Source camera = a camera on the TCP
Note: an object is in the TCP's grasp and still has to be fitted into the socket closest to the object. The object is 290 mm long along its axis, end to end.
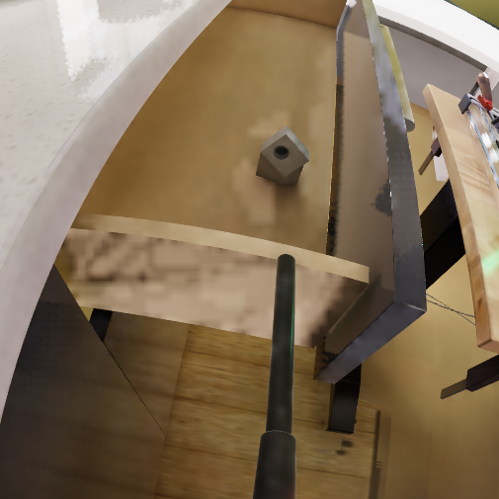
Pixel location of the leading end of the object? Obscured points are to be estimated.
(286, 260)
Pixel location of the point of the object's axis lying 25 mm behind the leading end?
(284, 291)
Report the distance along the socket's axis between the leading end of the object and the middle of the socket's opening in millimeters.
Can't tell exactly at this size: about 154 to 189 mm. A closer look would settle it.
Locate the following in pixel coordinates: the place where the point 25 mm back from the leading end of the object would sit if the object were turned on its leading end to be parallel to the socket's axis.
(284, 290)
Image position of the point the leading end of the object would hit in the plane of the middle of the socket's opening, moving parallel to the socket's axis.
(292, 155)
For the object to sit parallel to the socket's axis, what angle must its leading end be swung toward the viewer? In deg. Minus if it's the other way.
-0.7
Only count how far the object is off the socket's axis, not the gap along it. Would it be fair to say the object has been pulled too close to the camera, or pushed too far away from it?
pushed
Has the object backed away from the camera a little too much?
Yes
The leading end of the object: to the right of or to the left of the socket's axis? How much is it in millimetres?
right, 9.9 mm
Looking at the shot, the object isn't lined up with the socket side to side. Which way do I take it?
Left
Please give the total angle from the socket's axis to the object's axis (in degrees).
0.8°
